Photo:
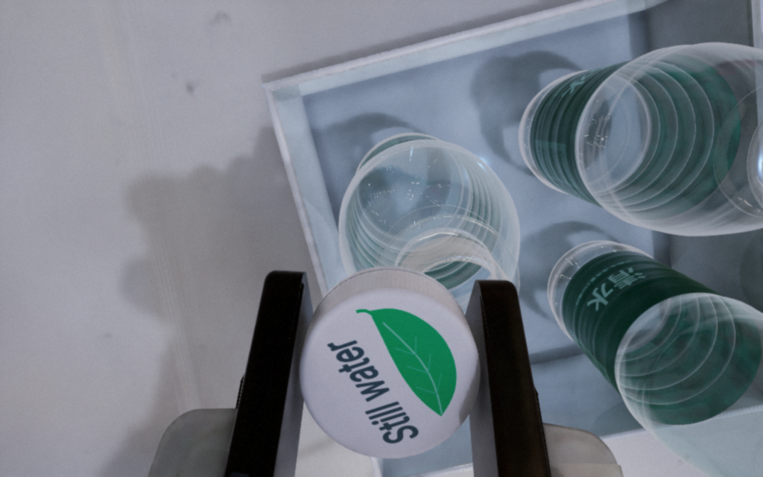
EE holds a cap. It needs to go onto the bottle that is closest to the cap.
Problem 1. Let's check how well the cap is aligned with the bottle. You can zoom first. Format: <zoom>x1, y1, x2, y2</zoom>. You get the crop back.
<zoom>210, 57, 630, 477</zoom>
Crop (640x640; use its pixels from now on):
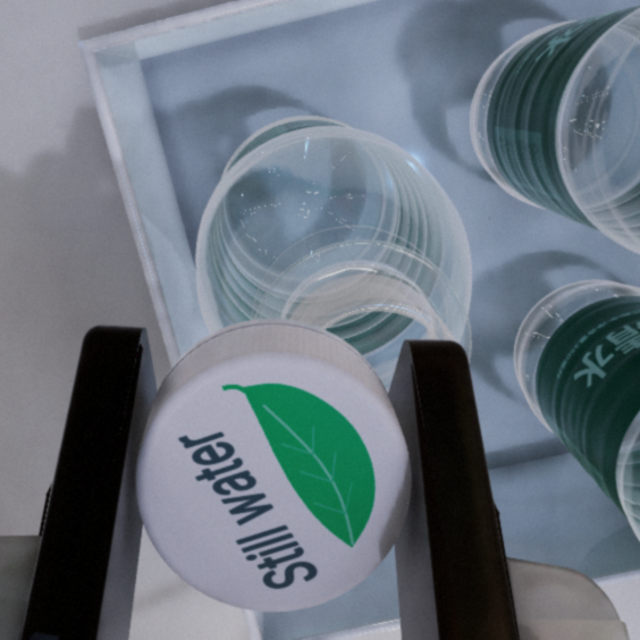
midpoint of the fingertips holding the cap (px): (274, 369)
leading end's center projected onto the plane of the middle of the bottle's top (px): (271, 423)
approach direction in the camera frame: [0.00, -0.24, 0.97]
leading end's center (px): (271, 438)

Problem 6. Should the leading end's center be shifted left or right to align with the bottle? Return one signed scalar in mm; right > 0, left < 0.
15

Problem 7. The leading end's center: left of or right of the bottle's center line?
left
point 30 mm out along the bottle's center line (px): (420, 504)

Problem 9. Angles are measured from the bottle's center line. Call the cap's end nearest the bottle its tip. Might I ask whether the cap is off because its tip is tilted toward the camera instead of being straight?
No
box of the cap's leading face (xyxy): [149, 318, 394, 551]

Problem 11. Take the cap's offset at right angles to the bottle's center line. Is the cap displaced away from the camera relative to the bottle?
Yes

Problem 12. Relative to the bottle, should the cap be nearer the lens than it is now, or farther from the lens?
Nearer
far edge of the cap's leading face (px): (295, 550)
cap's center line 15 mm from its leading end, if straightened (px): (273, 497)
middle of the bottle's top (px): (375, 387)
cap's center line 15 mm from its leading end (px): (273, 487)
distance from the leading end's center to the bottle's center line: 15 mm
